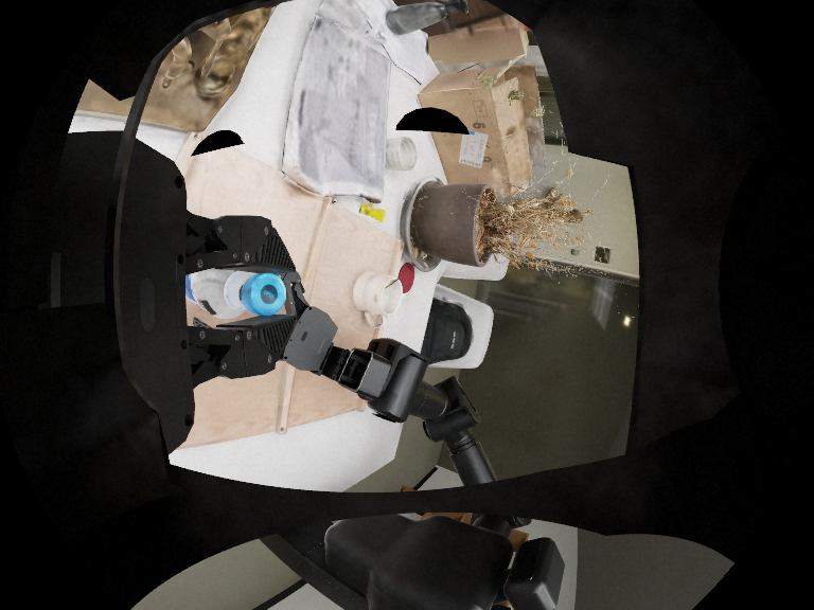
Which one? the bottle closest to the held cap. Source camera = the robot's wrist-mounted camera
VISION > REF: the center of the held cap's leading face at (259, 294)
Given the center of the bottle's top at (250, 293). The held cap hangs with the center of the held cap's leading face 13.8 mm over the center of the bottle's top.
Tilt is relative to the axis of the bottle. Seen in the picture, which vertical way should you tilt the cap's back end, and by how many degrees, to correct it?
Down, 8°
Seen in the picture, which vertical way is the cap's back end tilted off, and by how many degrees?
Up, 8°
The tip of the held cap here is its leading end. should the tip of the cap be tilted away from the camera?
no
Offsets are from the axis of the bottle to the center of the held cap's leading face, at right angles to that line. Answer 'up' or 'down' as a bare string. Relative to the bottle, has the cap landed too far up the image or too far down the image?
up
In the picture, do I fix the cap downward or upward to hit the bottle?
Fix it downward in the picture.
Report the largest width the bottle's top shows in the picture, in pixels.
32 px
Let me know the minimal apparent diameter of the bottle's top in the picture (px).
26 px
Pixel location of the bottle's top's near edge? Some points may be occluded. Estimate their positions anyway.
(237, 288)
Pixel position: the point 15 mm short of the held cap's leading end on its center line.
(267, 294)
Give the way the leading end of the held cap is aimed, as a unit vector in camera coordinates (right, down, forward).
[-0.81, -0.03, 0.59]
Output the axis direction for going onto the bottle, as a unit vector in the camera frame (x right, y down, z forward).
[-0.86, -0.20, 0.48]
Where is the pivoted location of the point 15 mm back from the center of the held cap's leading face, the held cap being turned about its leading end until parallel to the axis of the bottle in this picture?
(269, 298)
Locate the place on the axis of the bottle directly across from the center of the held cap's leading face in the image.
(259, 296)
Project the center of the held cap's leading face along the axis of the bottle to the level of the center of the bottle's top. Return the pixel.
(251, 291)
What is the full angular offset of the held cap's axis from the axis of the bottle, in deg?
12 degrees
